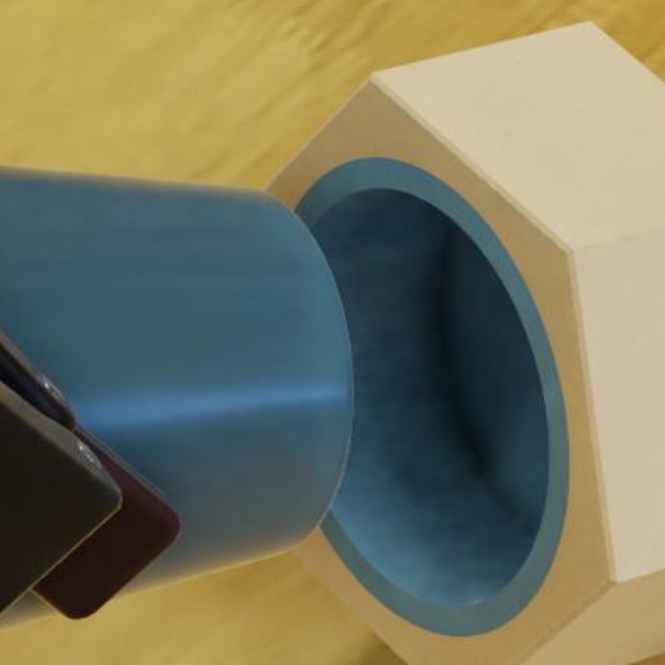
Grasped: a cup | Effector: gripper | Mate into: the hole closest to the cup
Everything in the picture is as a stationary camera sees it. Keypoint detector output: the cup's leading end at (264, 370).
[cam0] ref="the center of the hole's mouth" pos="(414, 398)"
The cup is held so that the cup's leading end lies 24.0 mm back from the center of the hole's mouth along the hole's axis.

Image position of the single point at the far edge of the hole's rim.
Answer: (297, 428)
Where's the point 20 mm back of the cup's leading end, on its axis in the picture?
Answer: (147, 381)
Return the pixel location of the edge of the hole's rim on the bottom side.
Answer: (470, 605)
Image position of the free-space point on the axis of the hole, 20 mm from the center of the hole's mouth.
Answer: (308, 427)
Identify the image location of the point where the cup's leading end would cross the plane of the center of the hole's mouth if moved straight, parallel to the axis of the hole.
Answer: (391, 336)
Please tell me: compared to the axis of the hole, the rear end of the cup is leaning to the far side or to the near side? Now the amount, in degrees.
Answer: 4° to the far side
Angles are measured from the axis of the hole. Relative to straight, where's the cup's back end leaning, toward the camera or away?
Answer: It's leaning away from the camera.
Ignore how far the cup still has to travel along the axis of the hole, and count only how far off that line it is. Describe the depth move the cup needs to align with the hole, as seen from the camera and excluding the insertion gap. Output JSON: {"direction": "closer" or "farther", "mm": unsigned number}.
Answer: {"direction": "closer", "mm": 1.4}
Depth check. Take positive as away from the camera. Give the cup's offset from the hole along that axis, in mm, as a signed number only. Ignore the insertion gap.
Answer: +1.4
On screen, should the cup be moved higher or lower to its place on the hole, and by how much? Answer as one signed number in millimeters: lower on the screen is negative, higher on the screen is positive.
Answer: -9.9 mm
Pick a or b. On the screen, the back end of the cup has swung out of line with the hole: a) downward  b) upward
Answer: b
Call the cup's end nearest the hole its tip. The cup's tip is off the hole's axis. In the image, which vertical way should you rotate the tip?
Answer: Up
